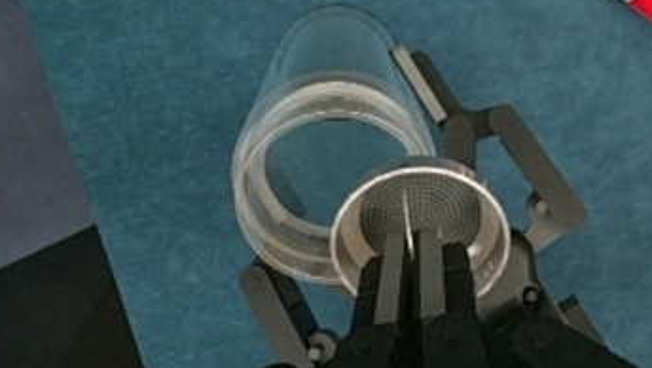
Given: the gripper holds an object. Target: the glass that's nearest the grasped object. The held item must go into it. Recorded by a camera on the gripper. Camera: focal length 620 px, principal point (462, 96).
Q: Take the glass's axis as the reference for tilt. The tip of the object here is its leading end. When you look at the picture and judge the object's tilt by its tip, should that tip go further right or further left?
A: The tip should go further left.
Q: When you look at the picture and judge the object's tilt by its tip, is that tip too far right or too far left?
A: The tip is too far right.
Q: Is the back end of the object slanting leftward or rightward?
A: It slants leftward.
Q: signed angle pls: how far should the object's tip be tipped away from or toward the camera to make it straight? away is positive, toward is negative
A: +6°
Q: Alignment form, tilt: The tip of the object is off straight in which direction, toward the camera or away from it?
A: The tip is off straight by 6° toward the camera.
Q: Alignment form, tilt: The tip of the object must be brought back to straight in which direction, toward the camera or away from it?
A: The tip must be brought back 6° away from the camera.
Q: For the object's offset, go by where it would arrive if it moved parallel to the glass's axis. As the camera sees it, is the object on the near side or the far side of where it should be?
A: the far side
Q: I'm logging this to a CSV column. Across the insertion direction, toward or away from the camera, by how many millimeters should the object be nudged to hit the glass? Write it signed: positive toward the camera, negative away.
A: 3.9
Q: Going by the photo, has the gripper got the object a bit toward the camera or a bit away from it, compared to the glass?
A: A bit away from the camera, 3.9 mm.
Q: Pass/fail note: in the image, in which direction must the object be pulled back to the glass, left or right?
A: Left
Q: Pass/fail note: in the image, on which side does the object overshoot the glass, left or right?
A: Right
